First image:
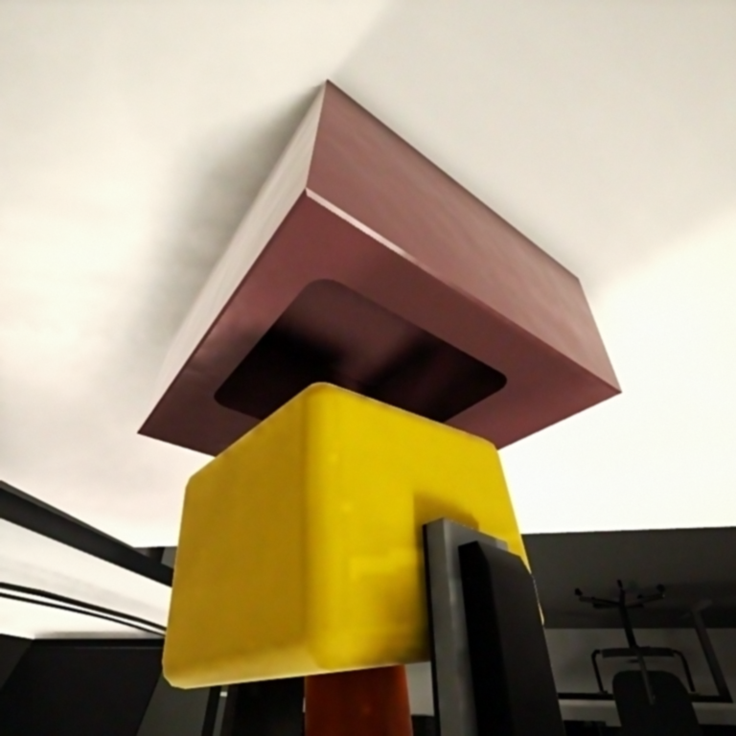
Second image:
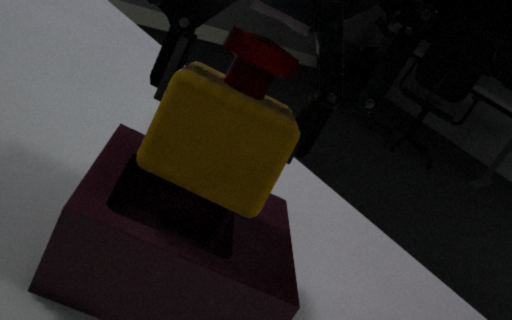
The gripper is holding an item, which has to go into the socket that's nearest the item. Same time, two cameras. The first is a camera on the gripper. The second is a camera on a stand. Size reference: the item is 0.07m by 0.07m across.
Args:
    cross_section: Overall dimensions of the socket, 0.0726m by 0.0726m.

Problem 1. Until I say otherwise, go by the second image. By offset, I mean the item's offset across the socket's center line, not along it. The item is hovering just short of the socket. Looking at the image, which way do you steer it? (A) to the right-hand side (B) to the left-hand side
B
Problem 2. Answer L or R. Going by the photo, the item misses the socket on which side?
R
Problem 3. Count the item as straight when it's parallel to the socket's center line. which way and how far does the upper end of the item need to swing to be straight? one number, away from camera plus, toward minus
-8°
